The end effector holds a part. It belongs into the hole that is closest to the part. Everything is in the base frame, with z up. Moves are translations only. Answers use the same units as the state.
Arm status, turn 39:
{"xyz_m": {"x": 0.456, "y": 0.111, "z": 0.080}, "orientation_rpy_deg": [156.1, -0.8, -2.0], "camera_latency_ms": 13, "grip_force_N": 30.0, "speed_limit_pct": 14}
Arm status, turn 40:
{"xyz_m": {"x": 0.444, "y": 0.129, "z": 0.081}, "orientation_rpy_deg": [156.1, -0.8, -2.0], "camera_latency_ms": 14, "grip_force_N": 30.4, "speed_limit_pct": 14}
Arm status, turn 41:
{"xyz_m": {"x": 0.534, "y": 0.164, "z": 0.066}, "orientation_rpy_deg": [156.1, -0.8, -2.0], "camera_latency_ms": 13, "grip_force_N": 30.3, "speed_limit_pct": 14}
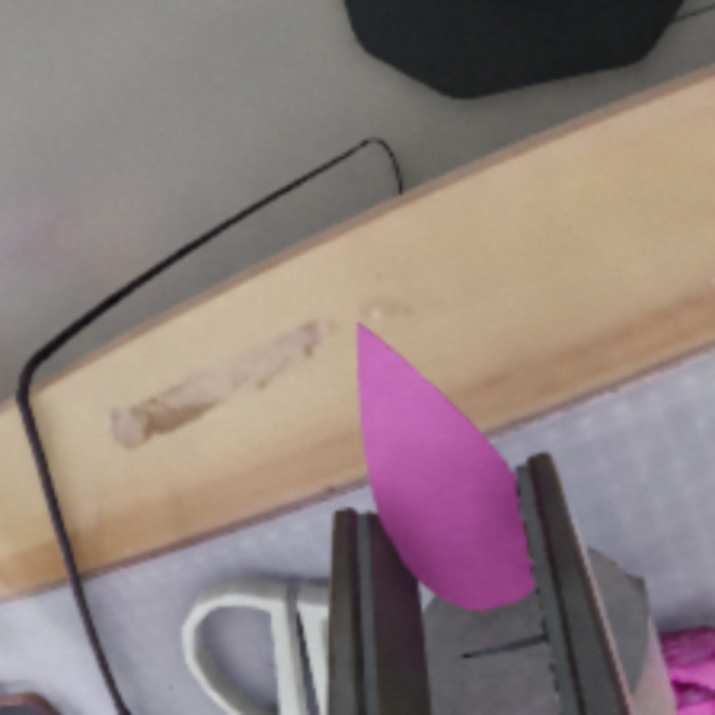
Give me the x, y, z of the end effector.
{"x": 0.534, "y": 0.164, "z": 0.066}
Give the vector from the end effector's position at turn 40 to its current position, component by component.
{"x": 0.090, "y": 0.035, "z": -0.015}
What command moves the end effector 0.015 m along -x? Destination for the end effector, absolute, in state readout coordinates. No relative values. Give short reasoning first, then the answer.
Now at {"x": 0.534, "y": 0.164, "z": 0.066}
Move by {"x": -0.015, "y": 0.000, "z": 0.000}
x: 0.534 - 0.015 = 0.519
y: 0.164 + 0.000 = 0.164
z: 0.066 + 0.000 = 0.066
Answer: {"x": 0.519, "y": 0.164, "z": 0.066}
